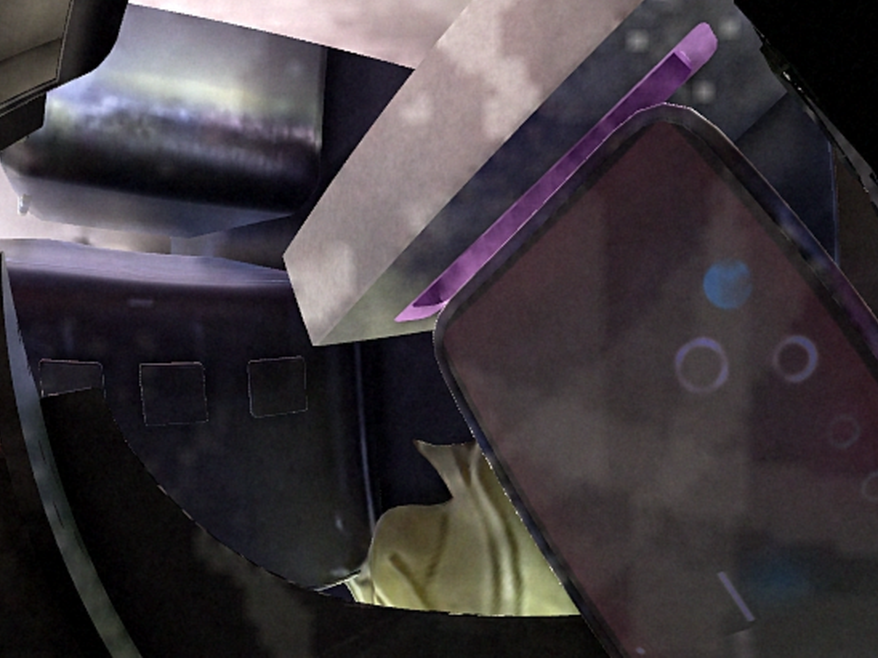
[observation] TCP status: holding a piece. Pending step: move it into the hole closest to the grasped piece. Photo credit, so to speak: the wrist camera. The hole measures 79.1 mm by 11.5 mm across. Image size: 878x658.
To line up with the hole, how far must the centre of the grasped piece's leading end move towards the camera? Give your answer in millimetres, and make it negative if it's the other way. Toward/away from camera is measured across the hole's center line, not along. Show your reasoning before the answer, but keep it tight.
Leading end at (534, 223), hole at (540, 200)
Gap along the axis ≈ 1.8 mm
Pushed straight in, it lands at (530, 216)
Its miss has a component of 8.2 px away from the camera
Scale that way ≈ 1.93 px/mm
Offset = 8.2 / 1.93 = 4.2 mm
Final answer: 4.2

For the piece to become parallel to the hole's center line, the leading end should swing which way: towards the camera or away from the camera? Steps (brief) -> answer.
If it were straight, the piece would be seen about 68° from end-on
It's seen about 65° from end-on
Its back end leans 68 - 65 = 3° towards the camera, so its leading end points away from the camera
Final answer: Towards

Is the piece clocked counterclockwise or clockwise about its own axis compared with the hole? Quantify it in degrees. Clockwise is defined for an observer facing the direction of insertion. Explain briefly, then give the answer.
Across its leading end, its midline runs from (446, 311) to (647, 107)
Matched to the hole, that would run from (444, 311) to (648, 109)
So it's rolled about 1° counterclockwise
Final answer: 1° counterclockwise
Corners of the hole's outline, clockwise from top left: (408, 307), (679, 46), (696, 69), (443, 304)
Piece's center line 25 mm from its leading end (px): (601, 323)
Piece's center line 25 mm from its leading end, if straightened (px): (600, 325)
